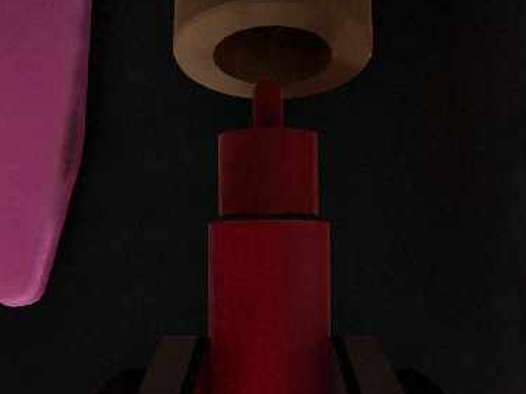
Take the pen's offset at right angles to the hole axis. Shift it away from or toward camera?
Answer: Toward
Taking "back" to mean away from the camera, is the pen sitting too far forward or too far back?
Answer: too far back
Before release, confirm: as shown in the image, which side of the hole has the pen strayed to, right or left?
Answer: Left
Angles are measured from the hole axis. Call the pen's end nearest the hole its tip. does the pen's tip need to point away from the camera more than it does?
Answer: yes
